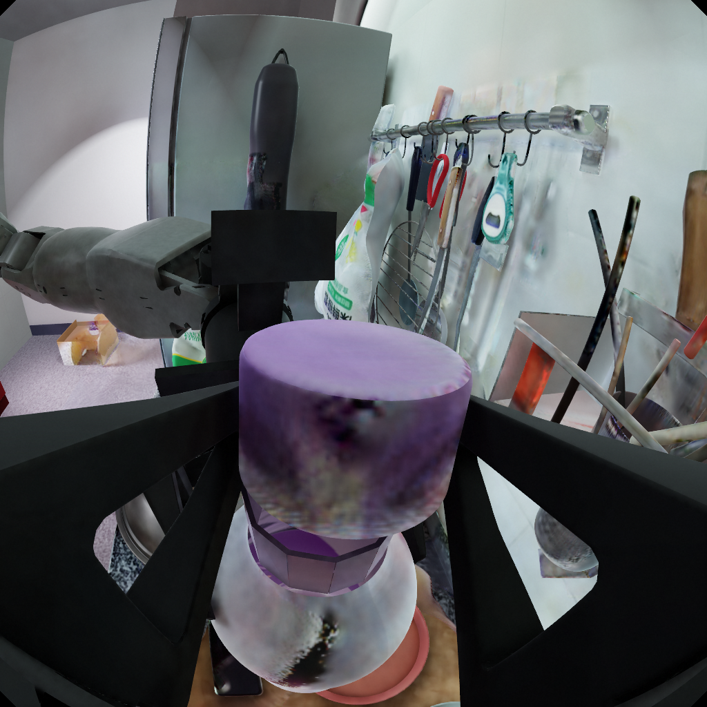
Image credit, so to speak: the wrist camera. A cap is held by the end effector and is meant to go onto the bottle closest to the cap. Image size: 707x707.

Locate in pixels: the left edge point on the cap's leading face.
(244, 445)
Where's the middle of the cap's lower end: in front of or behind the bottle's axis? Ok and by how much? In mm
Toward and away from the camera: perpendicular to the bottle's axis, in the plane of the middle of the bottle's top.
0.0 mm
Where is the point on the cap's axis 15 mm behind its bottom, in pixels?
(351, 404)
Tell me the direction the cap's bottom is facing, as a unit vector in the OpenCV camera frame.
[-0.11, 0.94, 0.32]
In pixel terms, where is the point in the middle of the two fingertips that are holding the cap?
(348, 409)
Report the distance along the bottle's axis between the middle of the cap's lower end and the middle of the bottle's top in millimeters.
12.3 mm
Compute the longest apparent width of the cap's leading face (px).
210
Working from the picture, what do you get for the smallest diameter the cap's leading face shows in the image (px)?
128
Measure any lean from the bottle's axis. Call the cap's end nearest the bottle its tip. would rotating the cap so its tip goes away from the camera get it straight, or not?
yes
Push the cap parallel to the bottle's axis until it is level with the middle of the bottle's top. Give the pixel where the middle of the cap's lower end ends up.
(340, 490)
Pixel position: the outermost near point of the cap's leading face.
(335, 540)
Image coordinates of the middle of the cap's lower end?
(345, 460)
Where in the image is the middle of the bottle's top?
(324, 488)
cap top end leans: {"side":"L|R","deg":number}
{"side":"L","deg":2}
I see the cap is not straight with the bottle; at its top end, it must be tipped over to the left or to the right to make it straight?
It must be tipped to the right.
